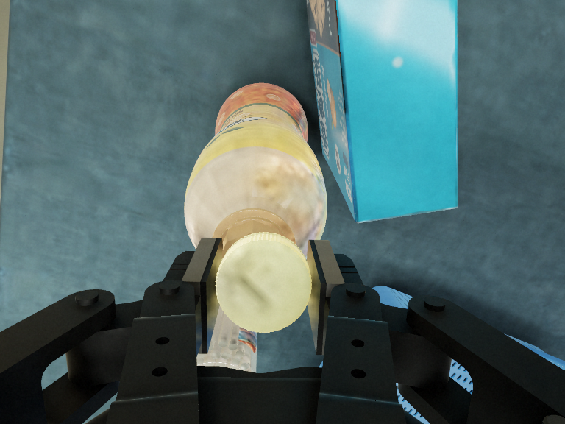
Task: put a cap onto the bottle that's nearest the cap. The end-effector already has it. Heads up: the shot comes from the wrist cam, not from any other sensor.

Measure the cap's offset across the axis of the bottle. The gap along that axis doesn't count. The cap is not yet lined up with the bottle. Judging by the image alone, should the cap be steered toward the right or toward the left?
Toward the left
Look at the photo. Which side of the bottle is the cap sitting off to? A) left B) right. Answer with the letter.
B
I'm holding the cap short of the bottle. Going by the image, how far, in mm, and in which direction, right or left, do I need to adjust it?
4.0 mm, left
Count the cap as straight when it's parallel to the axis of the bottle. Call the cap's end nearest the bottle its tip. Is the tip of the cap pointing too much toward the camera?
No
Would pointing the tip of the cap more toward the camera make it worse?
No
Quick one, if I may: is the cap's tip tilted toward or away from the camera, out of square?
Away
